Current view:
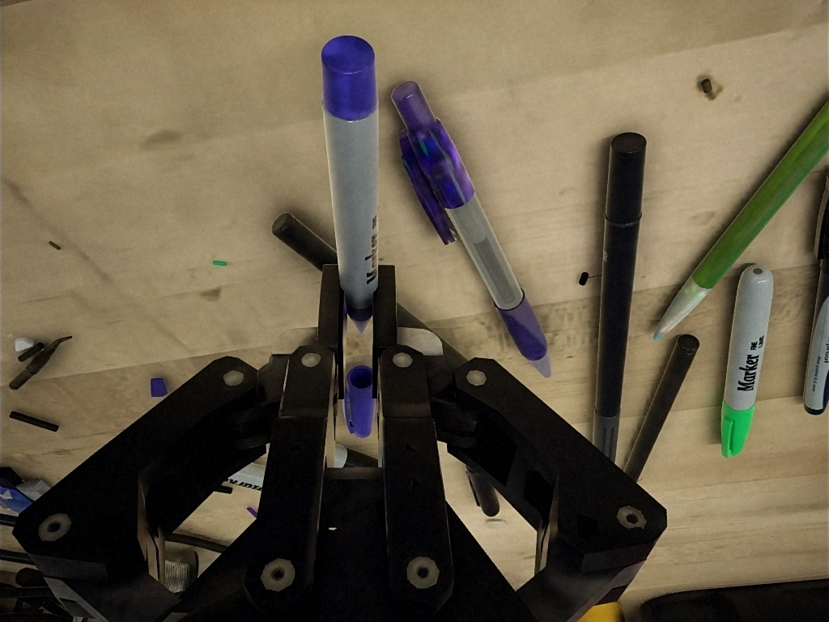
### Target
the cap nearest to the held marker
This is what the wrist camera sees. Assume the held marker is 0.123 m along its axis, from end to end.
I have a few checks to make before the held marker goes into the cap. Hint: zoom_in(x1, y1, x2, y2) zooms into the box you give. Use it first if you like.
zoom_in(280, 260, 470, 450)
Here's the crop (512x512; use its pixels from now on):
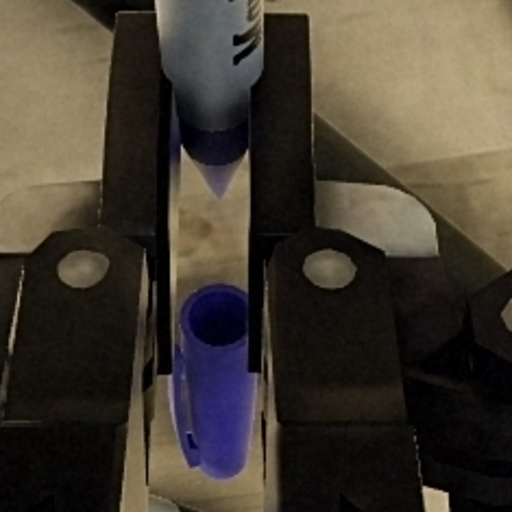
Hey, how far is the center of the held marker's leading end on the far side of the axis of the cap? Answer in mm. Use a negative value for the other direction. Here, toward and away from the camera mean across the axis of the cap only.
-1.8
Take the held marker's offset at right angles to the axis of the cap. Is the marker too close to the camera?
Yes.
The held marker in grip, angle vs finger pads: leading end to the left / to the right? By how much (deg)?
Right, 1 degree
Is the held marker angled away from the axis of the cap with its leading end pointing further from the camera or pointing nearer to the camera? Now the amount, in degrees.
Further, 10 degrees
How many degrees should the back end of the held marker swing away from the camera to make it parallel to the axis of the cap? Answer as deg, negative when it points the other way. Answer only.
10
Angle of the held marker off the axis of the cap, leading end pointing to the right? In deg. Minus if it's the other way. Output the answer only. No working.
1
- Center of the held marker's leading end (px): (219, 197)
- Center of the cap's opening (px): (219, 318)
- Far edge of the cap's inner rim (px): (219, 290)
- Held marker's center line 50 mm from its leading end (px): (210, 9)
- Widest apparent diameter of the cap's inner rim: 63 px
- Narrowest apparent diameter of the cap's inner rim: 55 px
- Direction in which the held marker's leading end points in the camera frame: [-0.06, 0.42, 0.90]
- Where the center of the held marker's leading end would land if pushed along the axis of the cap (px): (221, 329)
